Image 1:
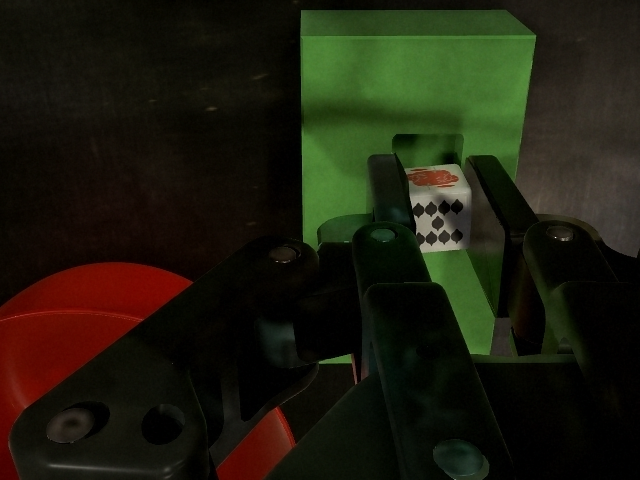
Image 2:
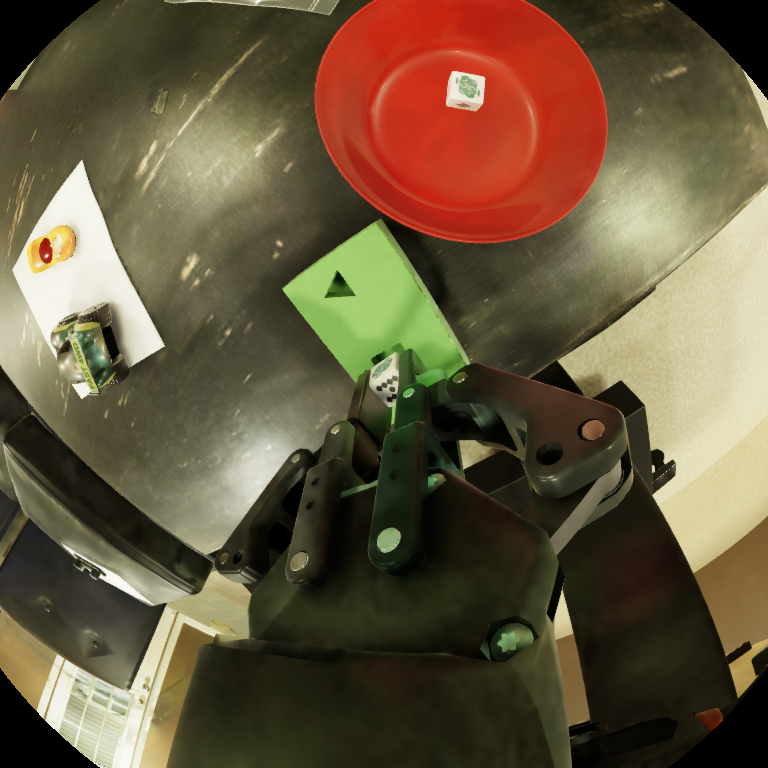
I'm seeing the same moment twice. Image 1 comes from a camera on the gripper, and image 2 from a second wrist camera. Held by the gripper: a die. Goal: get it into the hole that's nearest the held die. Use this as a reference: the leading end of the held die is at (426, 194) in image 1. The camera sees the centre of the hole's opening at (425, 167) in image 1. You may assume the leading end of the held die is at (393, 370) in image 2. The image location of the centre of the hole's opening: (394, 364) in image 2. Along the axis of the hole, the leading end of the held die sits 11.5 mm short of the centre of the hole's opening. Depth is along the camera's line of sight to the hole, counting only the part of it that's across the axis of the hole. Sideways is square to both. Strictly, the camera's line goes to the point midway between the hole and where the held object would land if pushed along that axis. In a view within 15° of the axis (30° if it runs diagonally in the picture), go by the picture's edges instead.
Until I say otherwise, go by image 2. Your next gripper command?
Turn the die 5.5° clockwise, as seen from its tail end. Move the die 2.7 mm away from the viewer. Then push it straight in.
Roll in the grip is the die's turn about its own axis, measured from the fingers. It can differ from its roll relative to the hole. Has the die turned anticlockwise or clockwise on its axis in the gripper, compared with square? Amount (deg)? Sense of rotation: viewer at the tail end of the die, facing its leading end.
Anticlockwise, 6.1°
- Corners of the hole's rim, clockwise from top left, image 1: (391, 134), (464, 133), (457, 198), (388, 199)
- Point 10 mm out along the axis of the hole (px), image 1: (431, 183)
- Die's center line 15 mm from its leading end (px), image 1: (436, 221)
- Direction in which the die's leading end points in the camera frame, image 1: [-0.02, -0.48, 0.88]
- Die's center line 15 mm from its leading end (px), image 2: (392, 387)
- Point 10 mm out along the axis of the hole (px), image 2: (393, 373)
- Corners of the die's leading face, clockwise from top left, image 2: (370, 368), (396, 350), (416, 373), (390, 389)
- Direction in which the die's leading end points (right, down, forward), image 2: [0.05, -0.54, 0.84]
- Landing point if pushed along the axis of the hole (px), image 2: (393, 359)
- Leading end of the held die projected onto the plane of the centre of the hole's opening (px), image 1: (420, 175)
